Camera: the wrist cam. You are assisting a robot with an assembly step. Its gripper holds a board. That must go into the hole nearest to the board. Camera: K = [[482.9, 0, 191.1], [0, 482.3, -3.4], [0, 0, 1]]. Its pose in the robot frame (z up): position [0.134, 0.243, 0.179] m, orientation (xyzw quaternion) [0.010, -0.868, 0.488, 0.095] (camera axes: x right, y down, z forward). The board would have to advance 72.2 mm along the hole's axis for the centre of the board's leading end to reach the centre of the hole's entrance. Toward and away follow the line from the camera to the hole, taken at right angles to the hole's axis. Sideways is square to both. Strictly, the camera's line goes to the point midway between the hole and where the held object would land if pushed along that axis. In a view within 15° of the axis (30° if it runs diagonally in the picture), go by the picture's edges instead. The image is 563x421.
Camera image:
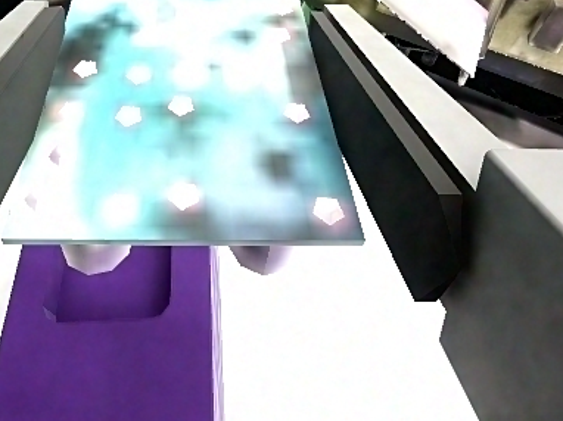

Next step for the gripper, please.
Swing the board's rear end 10° left, pivoting on its leading end. Shift the board 0.0222 m left and 0.0262 m away from the camera. Then guide it straight in.
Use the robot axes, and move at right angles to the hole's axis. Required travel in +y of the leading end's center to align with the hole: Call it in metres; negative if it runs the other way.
-0.0151
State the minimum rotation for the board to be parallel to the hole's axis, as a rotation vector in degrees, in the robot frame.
[-5, 9, 0]
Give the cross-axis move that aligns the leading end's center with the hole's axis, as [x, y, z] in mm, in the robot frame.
[30.1, -15.1, -6.9]
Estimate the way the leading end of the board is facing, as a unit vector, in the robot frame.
[-0.17, -0.13, -0.98]
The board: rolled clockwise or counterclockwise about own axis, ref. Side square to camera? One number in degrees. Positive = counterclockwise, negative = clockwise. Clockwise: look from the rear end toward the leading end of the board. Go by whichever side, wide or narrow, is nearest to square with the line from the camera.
-1
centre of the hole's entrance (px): (114, 226)
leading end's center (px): (183, 134)
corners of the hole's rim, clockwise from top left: (71, 154), (175, 148), (170, 319), (39, 323)
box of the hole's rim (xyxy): [39, 148, 175, 323]
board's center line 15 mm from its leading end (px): (183, 78)
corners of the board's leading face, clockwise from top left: (106, 39), (265, 42), (302, 282), (55, 277)
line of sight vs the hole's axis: 26°
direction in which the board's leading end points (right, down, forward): [-0.02, 0.78, 0.63]
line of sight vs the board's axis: 35°
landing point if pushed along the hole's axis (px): (220, 264)
